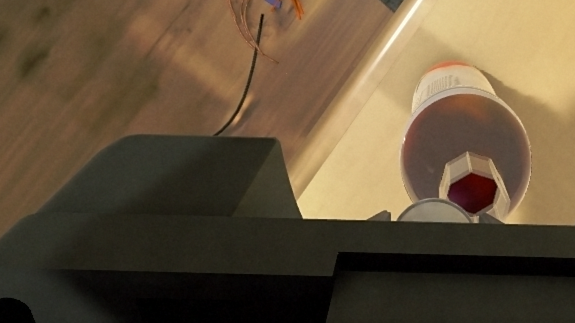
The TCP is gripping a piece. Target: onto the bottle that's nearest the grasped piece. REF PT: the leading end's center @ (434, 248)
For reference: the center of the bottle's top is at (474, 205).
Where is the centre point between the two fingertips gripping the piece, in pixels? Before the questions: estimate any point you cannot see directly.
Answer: (431, 223)

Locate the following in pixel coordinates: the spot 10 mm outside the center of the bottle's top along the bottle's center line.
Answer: (477, 218)

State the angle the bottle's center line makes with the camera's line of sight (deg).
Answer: 22°

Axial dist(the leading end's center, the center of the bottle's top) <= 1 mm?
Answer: No

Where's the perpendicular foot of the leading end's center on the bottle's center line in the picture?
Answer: (476, 212)

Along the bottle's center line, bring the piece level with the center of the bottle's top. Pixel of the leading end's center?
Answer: (434, 239)

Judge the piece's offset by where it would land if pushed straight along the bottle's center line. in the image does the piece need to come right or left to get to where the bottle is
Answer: right

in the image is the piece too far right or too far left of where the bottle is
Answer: too far left

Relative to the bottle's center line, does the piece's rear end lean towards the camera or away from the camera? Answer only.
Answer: Towards

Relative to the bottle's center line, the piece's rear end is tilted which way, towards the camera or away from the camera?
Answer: Towards

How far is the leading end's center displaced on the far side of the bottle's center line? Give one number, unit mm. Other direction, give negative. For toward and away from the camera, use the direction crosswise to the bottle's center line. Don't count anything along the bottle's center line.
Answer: 10.5
